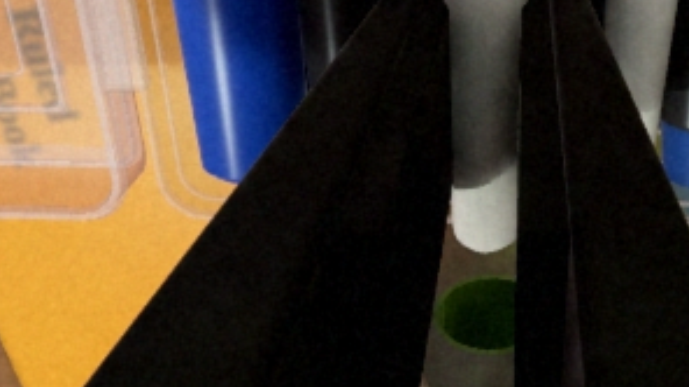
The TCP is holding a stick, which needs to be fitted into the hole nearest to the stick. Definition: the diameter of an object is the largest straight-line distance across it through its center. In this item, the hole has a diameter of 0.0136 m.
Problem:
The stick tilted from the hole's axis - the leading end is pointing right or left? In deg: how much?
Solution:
0°
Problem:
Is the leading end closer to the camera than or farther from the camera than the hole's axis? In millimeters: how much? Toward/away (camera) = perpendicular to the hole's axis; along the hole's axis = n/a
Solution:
0 mm
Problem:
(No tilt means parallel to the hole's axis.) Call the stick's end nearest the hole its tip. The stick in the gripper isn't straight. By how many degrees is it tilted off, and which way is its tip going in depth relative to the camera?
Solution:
4°, tip away from the camera
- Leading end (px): x=487, y=234
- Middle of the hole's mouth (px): x=492, y=311
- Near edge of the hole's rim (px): x=492, y=350
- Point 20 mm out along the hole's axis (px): x=491, y=172
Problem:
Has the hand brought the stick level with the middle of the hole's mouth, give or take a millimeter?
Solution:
No
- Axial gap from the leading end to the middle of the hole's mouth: 11 mm
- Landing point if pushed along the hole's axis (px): x=487, y=309
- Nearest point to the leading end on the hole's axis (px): x=491, y=236
